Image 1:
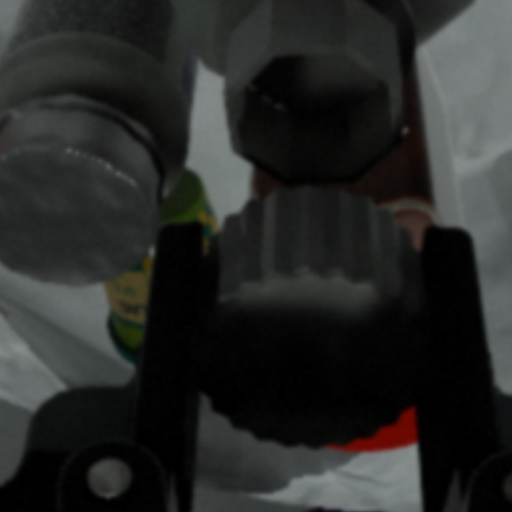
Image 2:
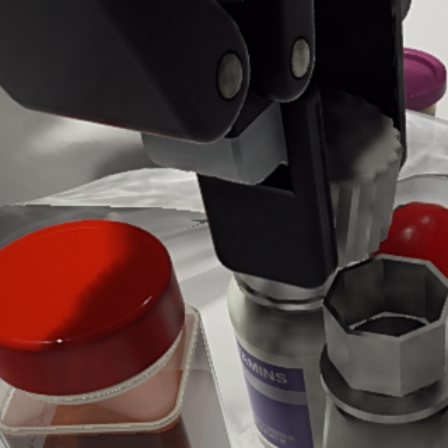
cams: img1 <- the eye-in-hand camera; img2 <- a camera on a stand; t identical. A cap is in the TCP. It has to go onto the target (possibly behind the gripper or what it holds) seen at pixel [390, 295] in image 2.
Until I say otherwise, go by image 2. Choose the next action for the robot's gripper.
Tilt the cap's tail end 9° left and 4° away from the camera, pivoting on its leading end. Shift the cap 15.4 mm right and 7.3 mm toward the camera. Then push it straight on.
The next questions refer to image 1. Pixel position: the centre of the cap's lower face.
(311, 281)
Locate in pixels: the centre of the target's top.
(314, 118)
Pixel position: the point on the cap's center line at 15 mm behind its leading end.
(312, 348)
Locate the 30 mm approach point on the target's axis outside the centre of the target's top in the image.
(315, 265)
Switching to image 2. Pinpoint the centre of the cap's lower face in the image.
(307, 212)
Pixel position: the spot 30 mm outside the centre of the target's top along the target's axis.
(386, 169)
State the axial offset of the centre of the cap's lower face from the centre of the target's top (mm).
16.6 mm
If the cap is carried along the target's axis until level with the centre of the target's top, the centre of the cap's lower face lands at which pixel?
(314, 278)
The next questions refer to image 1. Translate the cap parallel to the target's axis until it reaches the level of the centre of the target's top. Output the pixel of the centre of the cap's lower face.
(311, 204)
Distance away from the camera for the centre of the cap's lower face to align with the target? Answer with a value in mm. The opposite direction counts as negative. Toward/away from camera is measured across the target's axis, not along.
-17.0
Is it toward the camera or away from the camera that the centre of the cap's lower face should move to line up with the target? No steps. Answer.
toward
